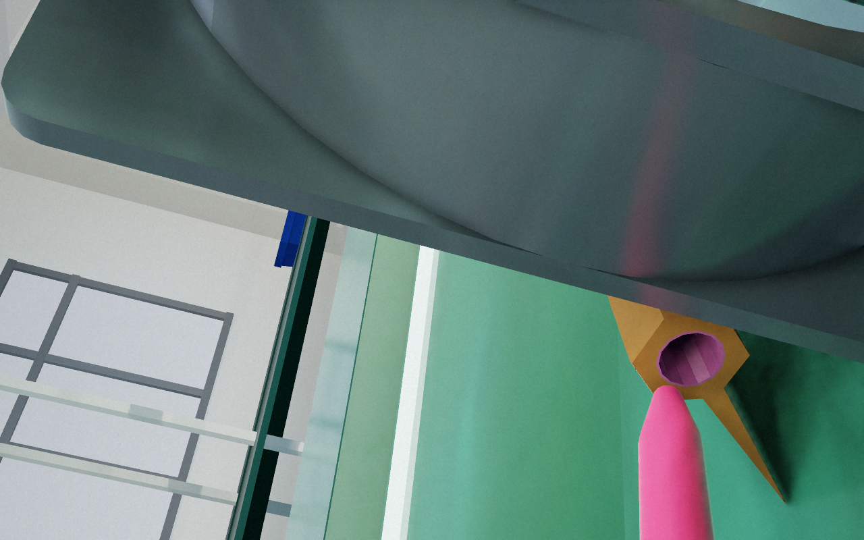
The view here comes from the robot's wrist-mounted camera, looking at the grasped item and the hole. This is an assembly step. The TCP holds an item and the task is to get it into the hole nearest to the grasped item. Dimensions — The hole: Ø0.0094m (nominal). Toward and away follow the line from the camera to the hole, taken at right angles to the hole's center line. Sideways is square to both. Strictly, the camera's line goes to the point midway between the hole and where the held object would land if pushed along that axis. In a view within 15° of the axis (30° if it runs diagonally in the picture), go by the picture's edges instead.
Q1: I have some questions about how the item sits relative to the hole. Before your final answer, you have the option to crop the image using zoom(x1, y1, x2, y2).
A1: zoom(500, 220, 820, 540)
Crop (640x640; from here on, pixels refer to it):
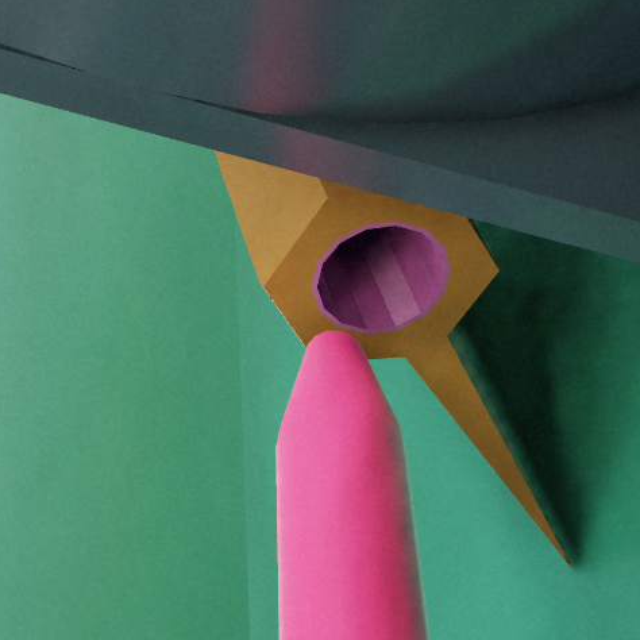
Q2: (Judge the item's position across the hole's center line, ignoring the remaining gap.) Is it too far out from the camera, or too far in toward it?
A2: Too far out from the camera, 0.7 mm.
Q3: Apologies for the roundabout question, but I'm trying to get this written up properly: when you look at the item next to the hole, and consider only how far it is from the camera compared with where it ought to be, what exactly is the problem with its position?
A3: It's too far from the camera
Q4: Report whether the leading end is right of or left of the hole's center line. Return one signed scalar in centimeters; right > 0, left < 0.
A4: -0.52
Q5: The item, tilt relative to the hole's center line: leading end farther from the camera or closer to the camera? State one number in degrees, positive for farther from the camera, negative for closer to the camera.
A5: 9
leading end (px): (334, 354)
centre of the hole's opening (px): (381, 278)
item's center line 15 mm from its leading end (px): (343, 480)
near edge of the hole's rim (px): (362, 230)
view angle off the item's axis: 33°
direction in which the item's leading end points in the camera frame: [0.19, -0.42, 0.89]
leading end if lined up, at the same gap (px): (400, 322)
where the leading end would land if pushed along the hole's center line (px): (317, 309)
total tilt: 13°
